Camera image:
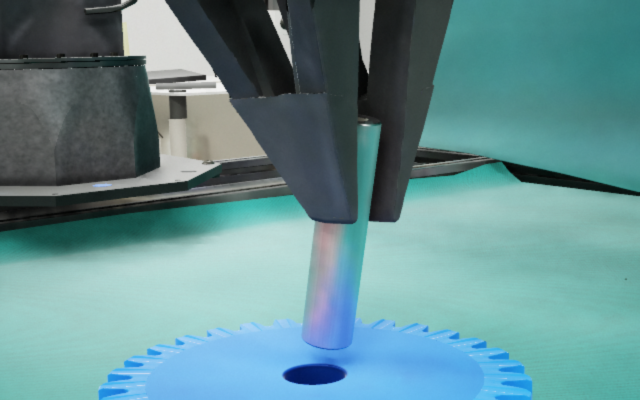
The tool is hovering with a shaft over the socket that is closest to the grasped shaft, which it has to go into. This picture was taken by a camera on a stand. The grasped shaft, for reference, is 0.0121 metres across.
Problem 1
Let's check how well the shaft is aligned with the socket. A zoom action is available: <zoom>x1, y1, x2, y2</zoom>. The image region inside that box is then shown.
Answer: <zoom>200, 170, 430, 400</zoom>
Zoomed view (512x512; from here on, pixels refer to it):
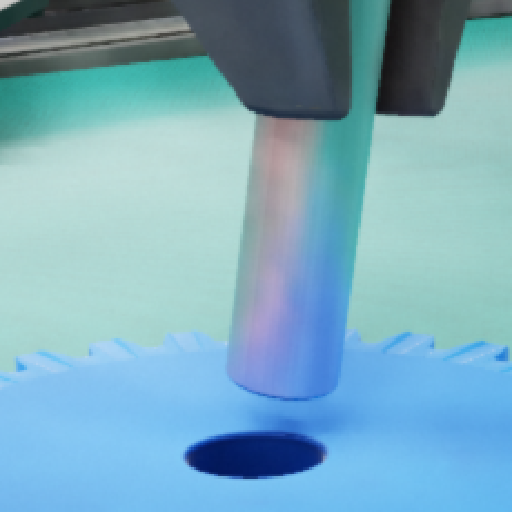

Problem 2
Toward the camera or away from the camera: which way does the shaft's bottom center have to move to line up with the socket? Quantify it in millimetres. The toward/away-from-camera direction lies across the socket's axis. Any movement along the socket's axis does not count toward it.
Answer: 7.5 mm toward

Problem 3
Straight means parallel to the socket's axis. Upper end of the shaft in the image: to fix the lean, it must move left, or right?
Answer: left

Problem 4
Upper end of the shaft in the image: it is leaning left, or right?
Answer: right

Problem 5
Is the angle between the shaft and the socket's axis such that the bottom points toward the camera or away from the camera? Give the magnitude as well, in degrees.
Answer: 6.6 deg away

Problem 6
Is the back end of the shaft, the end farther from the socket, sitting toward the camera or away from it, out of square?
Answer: Toward the camera

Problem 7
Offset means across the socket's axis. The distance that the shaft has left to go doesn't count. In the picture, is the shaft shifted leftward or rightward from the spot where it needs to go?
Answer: It's shifted rightward.

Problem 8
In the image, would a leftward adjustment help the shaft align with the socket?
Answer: Yes

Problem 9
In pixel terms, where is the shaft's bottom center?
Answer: x=281, y=377

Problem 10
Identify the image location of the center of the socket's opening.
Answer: x=255, y=453

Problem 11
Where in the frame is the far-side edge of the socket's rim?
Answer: x=255, y=431

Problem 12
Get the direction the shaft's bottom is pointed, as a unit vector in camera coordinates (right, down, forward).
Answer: [-0.12, 0.96, 0.26]

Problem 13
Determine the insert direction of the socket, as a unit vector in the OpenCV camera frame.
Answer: [0.03, 0.99, 0.16]

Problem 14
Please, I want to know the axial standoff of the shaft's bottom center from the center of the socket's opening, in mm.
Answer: 5.7

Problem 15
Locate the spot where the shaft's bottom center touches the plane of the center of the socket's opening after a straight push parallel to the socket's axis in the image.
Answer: x=283, y=429

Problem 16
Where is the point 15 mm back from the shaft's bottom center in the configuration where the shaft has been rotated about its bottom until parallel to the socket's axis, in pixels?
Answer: x=278, y=239
